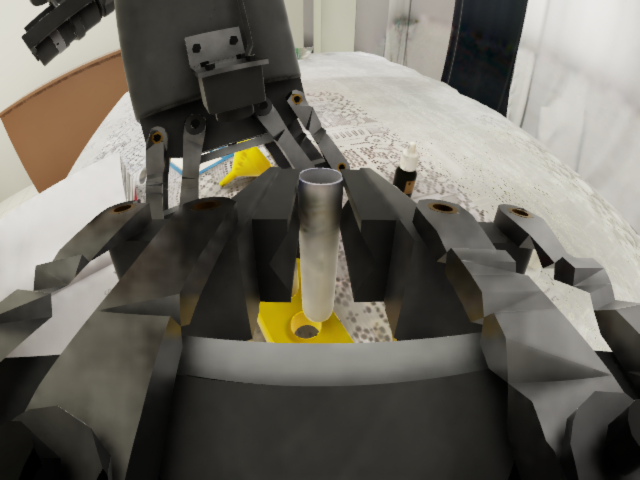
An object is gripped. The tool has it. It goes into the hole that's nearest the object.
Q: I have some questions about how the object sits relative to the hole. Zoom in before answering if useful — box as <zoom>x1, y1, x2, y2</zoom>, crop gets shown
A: <zoom>260, 230, 400, 370</zoom>
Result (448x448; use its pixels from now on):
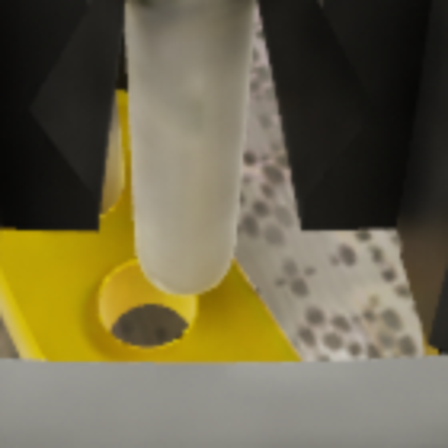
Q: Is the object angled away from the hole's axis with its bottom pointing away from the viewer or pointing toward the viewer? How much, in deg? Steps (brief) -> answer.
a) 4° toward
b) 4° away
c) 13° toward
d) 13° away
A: If it were straight, the object would be seen about 27° from end-on
It's seen about 40° from end-on
Its tail end leans 40 - 27 = 13° away from the viewer, so its bottom points toward the viewer
=> c
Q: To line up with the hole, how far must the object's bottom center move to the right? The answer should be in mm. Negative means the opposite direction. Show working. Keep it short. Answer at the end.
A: Bottom at (184, 269), hole at (147, 303)
Gap along the axis ≈ 4.9 mm
Pushed straight in, it lands at (184, 282)
Its miss has a component of 37.8 px to the right
Scale that way ≈ 5.99 px/mm
Offset = 37.8 / 5.99 = 6.3 mm
=> -6.3
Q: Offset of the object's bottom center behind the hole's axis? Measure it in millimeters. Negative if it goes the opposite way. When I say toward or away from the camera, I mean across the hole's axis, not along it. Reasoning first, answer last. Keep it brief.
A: Bottom at (184, 269), hole at (147, 303)
Gap along the axis ≈ 4.9 mm
Pushed straight in, it lands at (184, 282)
Its miss has a component of 18.8 px away from the viewer
Scale that way ≈ 5.33 px/mm
Offset = 18.8 / 5.33 = 3.5 mm
=> 3.5
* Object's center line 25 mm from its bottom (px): (187, 159)
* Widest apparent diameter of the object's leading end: 81 px
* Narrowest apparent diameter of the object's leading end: 61 px
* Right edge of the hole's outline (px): (195, 301)
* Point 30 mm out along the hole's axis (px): (140, 211)
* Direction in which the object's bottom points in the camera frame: [-0.02, 0.82, 0.58]
